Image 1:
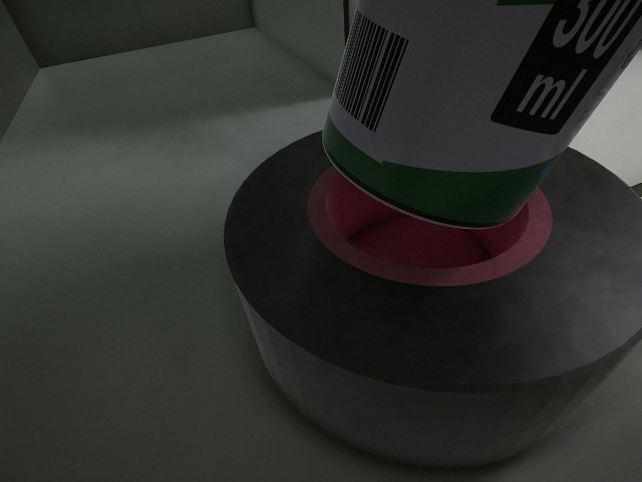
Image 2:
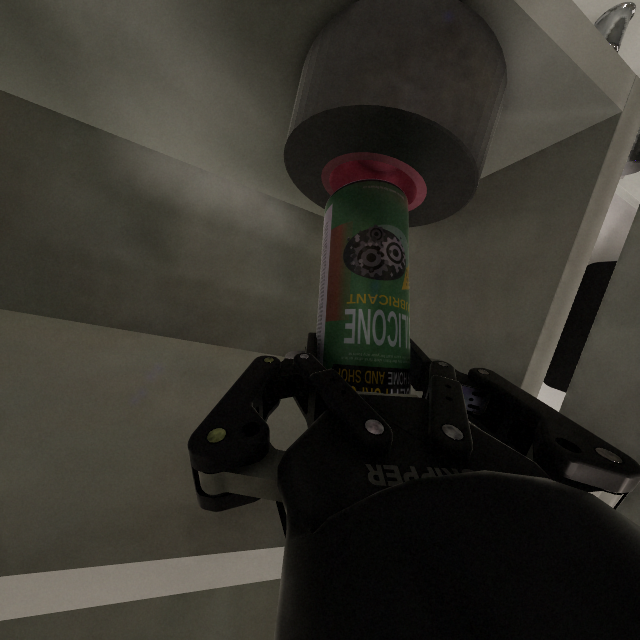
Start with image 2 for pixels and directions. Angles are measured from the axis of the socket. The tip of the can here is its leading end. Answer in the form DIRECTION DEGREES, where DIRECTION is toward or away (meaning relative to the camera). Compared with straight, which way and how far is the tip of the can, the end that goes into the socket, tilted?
away 15
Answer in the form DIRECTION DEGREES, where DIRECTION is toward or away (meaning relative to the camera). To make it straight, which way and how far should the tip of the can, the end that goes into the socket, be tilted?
toward 15
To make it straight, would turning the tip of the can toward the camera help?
Yes
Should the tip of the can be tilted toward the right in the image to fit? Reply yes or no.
yes
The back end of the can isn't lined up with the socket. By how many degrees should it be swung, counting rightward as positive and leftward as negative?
-12°
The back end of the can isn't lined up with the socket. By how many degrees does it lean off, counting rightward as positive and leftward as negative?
+12°
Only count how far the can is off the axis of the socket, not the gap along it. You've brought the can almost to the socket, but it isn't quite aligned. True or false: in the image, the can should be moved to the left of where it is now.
False
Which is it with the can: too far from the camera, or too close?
Too far from the camera, 4 mm.
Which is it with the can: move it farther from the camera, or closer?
Move it closer to the camera, 4 mm.
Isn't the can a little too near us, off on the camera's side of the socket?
No
